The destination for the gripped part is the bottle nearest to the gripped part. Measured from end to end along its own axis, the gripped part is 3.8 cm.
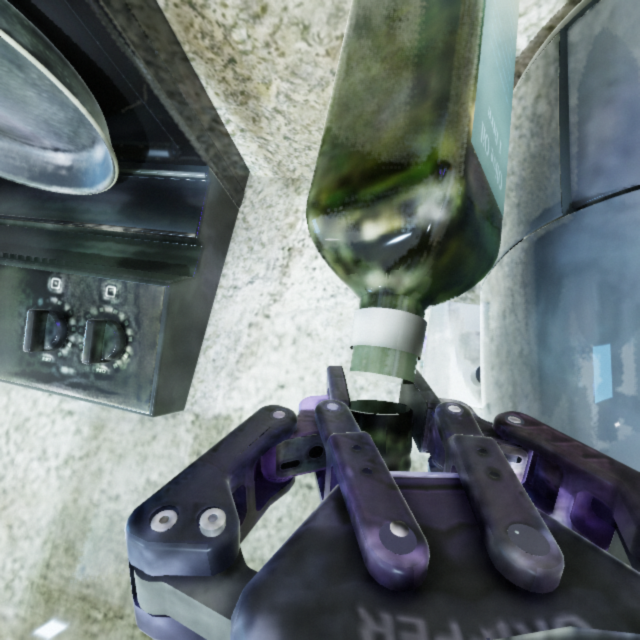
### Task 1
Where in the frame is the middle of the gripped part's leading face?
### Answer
(376, 406)

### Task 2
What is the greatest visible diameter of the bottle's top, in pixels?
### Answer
66

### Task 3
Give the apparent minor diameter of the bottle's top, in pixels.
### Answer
7

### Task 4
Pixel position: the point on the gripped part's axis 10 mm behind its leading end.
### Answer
(375, 429)

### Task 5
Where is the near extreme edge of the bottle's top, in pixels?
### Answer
(381, 374)

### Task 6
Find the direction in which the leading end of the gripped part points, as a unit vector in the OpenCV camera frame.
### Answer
[0.04, -1.00, 0.03]

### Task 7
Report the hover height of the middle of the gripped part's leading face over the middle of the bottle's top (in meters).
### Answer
0.0118

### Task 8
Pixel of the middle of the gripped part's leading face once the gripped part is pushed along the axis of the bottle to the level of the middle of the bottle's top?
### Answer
(380, 379)

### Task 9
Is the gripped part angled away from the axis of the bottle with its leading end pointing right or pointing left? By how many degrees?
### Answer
7° left

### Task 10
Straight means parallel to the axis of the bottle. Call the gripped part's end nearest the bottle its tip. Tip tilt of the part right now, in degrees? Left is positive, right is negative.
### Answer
+7°

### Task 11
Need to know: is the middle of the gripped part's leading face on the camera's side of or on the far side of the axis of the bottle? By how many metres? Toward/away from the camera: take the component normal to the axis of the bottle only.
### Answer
Hard to tell from this view: probably between 0.0060 m to the camera's side and 0.0120 m to the far side. A closer look or another angle would help.

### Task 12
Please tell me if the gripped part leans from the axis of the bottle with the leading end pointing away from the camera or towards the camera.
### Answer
Towards

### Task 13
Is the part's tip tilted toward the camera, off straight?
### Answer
Yes.

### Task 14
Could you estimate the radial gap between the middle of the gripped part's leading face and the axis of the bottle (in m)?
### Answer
0.0058
